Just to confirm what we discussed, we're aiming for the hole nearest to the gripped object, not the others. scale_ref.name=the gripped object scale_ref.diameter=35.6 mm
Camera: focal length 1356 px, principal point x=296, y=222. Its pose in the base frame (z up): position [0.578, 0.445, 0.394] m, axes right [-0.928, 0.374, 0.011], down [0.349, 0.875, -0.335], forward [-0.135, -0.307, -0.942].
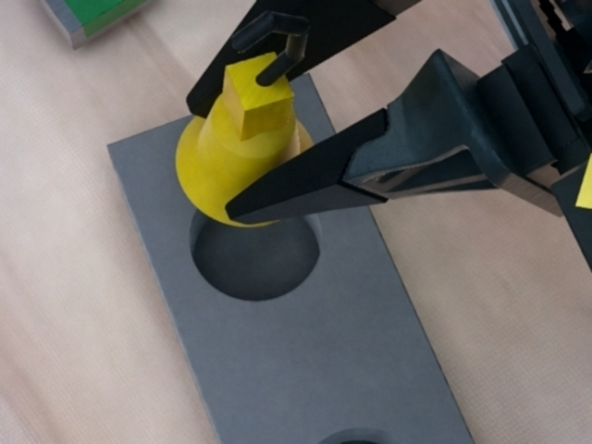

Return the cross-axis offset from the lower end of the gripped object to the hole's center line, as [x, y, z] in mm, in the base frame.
[1.1, 7.2, 0.0]

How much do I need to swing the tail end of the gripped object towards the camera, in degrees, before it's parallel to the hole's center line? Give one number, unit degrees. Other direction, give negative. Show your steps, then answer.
If it were straight, the gripped object would be seen about 22° from end-on
It's seen about 25° from end-on
Its tail end leans 25 - 22 = 3° further from the camera, so its leading end points nearer to the camera
=> 3

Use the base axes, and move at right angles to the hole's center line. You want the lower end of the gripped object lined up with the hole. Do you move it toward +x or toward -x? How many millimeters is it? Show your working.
Move to the right ≈ 1.2 mm, along [-0.95, 0.31, 0.00]
Move further from the camera ≈ -7.2 mm, along [-0.31, -0.95, 0.00]
x: 1.2 × -0.95 + -7.2 × -0.31 = 1.1 mm
=> +x, 1.1 mm

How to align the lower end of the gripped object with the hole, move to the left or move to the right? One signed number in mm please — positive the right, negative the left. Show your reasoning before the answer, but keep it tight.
Leading end at x=246, y=161, hole at x=255, y=237
Gap along the axis ≈ 37.8 mm
Pushed straight in, it lands at x=249, y=212
Its miss has a component of 4.2 px to the left
Scale that way ≈ 3.6 px/mm
Offset = 4.2 / 3.6 = 1.2 mm
=> 1.2

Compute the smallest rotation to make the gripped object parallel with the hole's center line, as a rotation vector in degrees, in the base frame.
[-1, 6, 0]

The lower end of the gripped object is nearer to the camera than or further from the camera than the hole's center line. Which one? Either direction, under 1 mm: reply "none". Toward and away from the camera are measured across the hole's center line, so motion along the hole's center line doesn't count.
further

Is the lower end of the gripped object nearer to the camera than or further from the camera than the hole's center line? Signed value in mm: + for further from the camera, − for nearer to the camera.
7.2

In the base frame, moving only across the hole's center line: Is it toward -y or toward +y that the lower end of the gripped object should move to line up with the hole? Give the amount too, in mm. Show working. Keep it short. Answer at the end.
Move to the right ≈ 1.2 mm, along [-0.95, 0.31, 0.00]
Move further from the camera ≈ -7.2 mm, along [-0.31, -0.95, 0.00]
y: 1.2 × 0.31 + -7.2 × -0.95 = 7.2 mm
=> +y, 7.2 mm

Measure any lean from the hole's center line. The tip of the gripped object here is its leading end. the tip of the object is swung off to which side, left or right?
left

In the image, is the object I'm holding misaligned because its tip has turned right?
No
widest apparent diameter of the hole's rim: 133 px
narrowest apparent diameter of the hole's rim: 125 px
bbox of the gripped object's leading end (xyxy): [175, 99, 316, 227]
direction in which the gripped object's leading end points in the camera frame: [-0.10, 0.38, 0.92]
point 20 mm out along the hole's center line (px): x=254, y=212
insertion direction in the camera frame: [-0.01, 0.33, 0.94]
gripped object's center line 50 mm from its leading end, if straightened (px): x=241, y=75
